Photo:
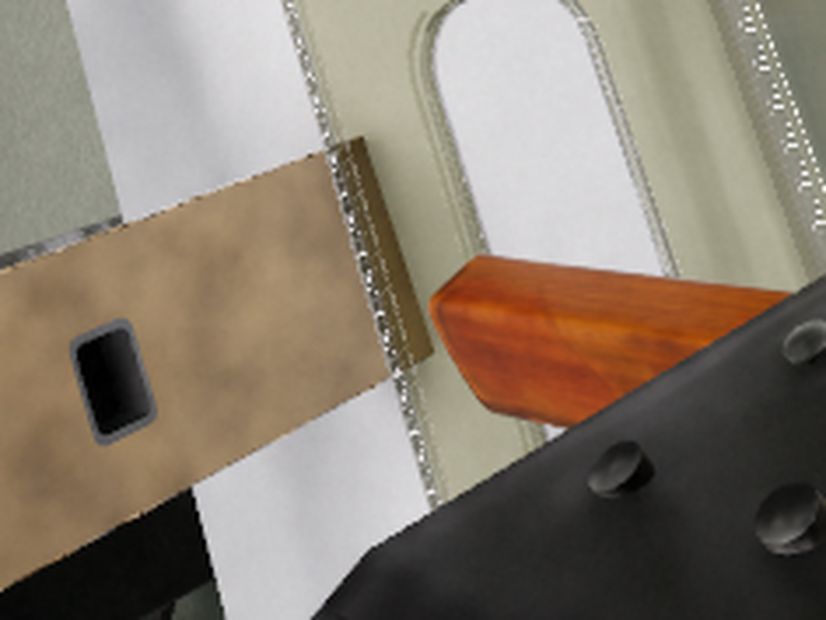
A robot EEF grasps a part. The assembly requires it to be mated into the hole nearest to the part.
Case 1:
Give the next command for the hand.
Tilt the part's rear end 9 degrees up in the image, pivoting on its leading end. Twist it 16 degrees clockwise, as seen from its rear end. Move the part 0.8 mm down in the image and 2.0 mm farther from the camera. Then guide it straight in.
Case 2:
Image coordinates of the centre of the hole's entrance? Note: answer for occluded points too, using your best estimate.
(113, 380)
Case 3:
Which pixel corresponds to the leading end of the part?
(479, 331)
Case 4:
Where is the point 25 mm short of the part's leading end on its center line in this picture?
(615, 354)
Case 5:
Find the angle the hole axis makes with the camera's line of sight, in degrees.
20 degrees
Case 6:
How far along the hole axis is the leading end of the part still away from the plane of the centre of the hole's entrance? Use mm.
124.7 mm
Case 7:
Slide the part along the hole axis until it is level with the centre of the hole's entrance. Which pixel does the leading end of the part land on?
(103, 377)
